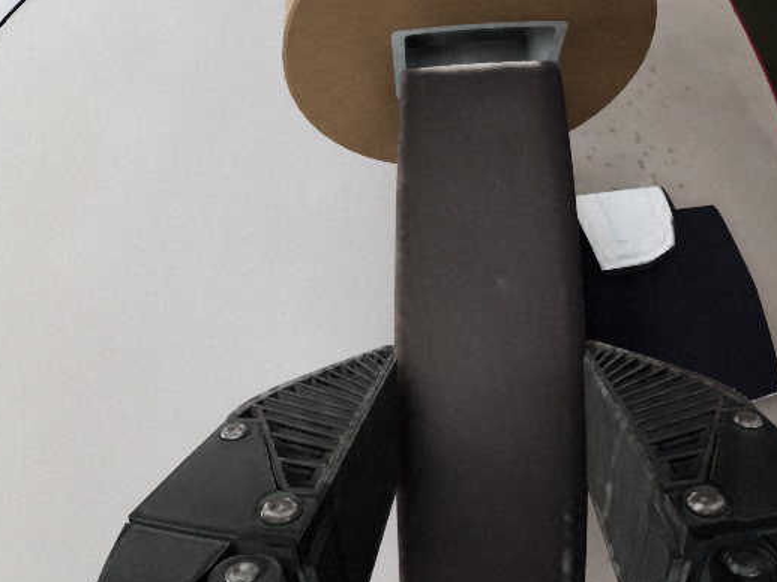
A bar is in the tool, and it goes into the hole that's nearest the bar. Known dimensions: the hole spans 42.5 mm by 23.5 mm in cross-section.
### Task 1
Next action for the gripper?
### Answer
Tilt the bar's back end 12 degrees right and 6 degrees to the near side, pivoting on its leading end. Turn it 10 degrees clockwise, as seen from its back end. Move the bar 1.5 mm right. Then slide it straight in.

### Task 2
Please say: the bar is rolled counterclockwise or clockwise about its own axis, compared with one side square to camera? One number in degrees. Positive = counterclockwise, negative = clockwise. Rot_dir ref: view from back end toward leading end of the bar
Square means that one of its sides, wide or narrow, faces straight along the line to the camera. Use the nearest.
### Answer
2

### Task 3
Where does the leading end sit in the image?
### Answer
(482, 85)

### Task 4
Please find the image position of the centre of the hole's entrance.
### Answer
(479, 59)

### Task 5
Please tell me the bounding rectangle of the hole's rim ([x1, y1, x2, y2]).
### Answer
[404, 26, 556, 94]

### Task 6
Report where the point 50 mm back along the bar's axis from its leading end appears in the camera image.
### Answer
(488, 257)

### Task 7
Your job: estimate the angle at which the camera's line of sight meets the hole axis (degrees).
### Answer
44 degrees

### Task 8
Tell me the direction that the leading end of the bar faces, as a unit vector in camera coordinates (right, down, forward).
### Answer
[-0.01, -0.99, 0.13]

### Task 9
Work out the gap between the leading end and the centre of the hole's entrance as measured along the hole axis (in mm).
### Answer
11.0 mm

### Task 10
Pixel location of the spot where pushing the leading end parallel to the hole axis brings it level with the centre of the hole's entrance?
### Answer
(473, 59)

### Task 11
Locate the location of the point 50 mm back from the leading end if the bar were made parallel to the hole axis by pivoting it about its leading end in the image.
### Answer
(529, 243)
